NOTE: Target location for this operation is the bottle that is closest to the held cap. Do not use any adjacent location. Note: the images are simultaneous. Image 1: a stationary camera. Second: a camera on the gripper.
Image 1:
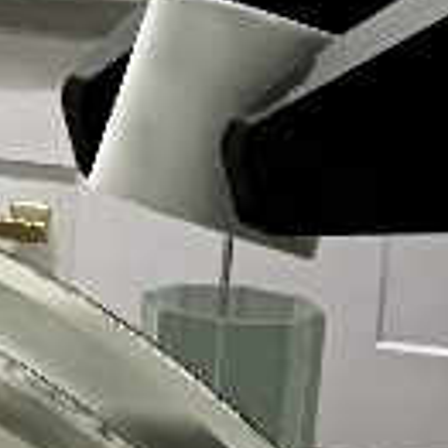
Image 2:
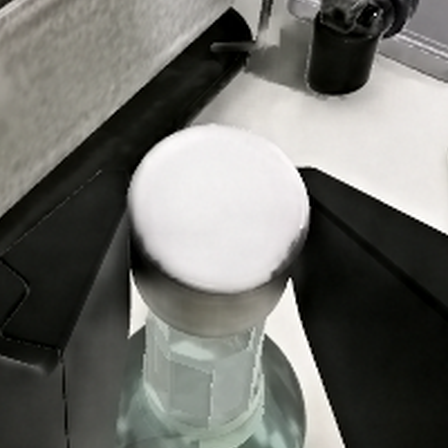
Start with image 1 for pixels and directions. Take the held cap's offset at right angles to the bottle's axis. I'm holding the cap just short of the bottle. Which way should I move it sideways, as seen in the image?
Right.
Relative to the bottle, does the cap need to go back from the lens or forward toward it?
Back from the lens, 2.4 mm.
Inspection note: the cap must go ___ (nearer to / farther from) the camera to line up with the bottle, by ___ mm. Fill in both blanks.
Farther from, 2.4 mm
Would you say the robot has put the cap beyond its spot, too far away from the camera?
No
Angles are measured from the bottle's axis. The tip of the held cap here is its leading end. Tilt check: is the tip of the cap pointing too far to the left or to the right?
left
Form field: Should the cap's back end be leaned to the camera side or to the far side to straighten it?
The back end should be leaned 10° to the camera side.
